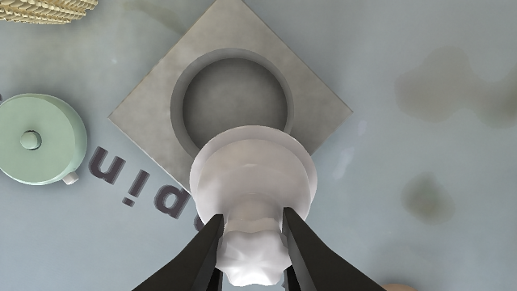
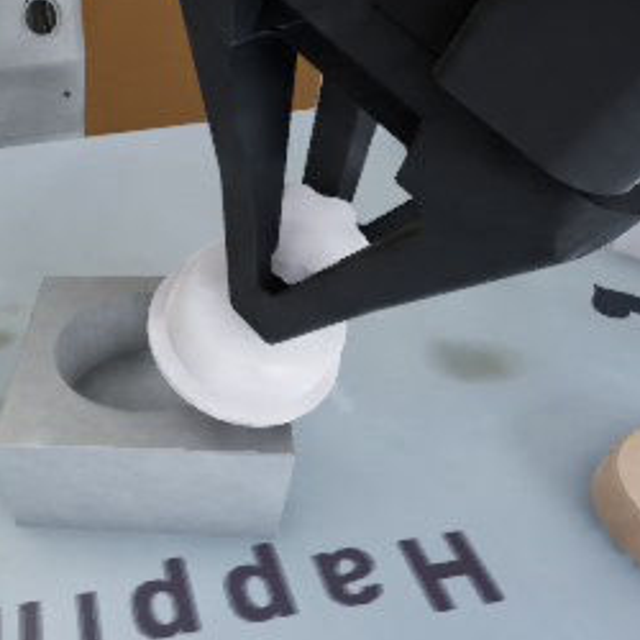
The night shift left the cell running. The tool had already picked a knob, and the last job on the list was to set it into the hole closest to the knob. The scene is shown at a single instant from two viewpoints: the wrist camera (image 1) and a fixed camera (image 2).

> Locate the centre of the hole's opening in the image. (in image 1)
[232, 111]
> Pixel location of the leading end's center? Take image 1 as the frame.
[253, 181]
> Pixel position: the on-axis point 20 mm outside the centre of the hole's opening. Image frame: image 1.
[229, 111]
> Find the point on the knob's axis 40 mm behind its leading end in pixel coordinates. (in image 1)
[253, 254]
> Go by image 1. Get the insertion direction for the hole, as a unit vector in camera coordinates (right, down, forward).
[-0.02, -0.11, 0.99]
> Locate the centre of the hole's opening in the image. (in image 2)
[145, 345]
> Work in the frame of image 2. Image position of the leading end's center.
[241, 339]
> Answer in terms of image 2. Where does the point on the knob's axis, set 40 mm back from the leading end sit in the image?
[307, 235]
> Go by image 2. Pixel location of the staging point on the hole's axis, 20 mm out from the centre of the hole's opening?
[143, 291]
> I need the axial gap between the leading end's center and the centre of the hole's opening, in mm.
15 mm
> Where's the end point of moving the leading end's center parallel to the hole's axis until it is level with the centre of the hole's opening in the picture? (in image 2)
[237, 379]
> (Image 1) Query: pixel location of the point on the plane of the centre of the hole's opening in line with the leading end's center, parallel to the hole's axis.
[253, 174]
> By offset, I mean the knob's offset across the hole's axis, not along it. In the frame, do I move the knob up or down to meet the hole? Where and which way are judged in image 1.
up
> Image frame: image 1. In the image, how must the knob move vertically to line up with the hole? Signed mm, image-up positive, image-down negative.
+29 mm
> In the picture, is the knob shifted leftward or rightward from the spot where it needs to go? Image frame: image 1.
It's shifted rightward.
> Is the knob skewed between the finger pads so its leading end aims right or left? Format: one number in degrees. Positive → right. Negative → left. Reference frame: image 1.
0
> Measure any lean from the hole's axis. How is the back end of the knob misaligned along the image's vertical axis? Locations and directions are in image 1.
Tilted down
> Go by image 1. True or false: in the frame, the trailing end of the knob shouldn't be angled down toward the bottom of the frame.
True
